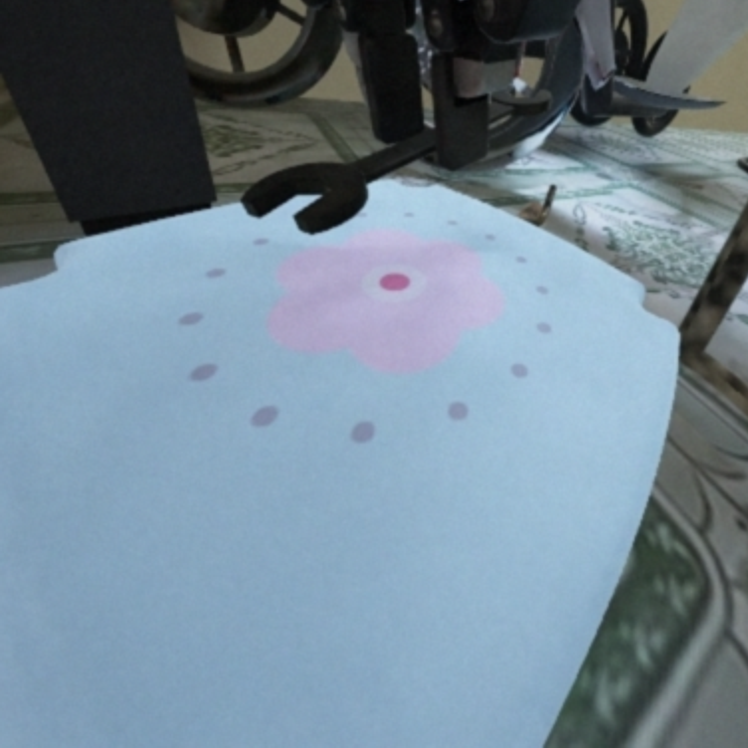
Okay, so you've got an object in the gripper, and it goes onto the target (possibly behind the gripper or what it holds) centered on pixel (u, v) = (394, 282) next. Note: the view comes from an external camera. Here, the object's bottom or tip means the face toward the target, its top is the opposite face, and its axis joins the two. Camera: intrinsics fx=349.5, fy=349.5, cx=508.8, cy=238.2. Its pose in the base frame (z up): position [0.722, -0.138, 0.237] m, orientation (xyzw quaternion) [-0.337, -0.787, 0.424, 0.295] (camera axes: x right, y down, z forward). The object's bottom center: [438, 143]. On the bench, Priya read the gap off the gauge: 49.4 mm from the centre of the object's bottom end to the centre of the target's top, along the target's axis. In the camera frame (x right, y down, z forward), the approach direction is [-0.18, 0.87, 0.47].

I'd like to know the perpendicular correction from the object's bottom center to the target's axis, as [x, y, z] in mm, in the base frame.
[29.5, 12.7, 0.0]
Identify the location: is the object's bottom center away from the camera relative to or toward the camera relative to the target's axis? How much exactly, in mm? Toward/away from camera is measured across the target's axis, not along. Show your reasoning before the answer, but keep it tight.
Bottom at [438, 143], target at [394, 282]
Gap along the axis ≈ 49.4 mm
Pushed straight on, it lands at [430, 246]
Its miss has a component of 37.0 px away from the camera
Scale that way ≈ 1.28 px/mm
Offset = 37.0 / 1.28 = 28.9 mm
Final answer: away, 28.9 mm
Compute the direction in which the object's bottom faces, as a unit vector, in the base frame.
[-0.26, 0.01, -0.97]
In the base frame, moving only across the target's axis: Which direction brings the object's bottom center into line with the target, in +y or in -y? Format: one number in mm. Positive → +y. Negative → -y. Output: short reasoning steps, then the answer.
Move right ≈ -14.0 mm, along [-0.75, 0.66, 0.00]
Move away from the camera ≈ -29.0 mm, along [-0.66, -0.75, 0.00]
y: -14.0 × 0.66 + -29.0 × -0.75 = 12.5 mm
Final answer: 12.5
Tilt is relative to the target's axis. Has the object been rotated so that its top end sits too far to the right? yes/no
no
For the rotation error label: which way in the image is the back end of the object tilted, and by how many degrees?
Left, 12°
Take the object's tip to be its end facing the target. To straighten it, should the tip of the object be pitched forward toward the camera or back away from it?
The tip should be pitched forward toward the camera.
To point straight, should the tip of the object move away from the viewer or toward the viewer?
toward
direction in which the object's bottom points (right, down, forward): [-0.01, 0.77, 0.64]
